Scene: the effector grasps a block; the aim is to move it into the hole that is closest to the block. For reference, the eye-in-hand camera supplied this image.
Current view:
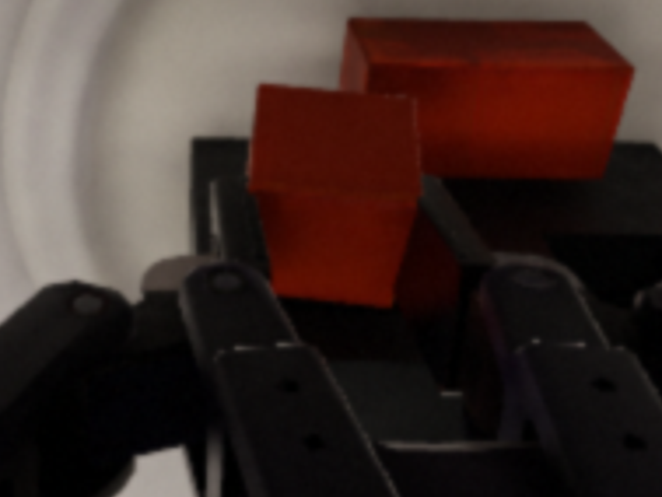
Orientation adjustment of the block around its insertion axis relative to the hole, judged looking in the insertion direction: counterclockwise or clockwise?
counterclockwise

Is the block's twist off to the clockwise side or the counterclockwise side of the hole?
clockwise

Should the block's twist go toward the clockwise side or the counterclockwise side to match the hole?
counterclockwise

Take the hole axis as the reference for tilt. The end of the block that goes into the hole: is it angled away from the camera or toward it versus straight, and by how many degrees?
Away from the camera, 15°

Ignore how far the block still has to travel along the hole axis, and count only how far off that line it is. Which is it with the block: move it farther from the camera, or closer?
Move it farther from the camera, 9 mm.

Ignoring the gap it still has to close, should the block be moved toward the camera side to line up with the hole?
No

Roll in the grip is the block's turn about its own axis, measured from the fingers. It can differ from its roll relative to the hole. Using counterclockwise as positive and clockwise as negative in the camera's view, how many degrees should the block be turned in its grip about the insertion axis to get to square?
+7°

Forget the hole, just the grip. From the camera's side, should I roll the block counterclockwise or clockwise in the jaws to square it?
counterclockwise

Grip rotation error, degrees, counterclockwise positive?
-7°

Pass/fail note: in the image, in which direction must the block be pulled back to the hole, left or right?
Right

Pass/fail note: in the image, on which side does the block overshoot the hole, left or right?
Left

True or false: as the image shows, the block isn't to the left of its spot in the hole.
False

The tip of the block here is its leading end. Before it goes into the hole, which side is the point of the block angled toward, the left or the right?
It's angled toward the left.

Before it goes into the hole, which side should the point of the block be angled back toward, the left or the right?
It should be angled back toward the right.

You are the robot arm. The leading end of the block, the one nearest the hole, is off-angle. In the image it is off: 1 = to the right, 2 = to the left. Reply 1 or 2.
2
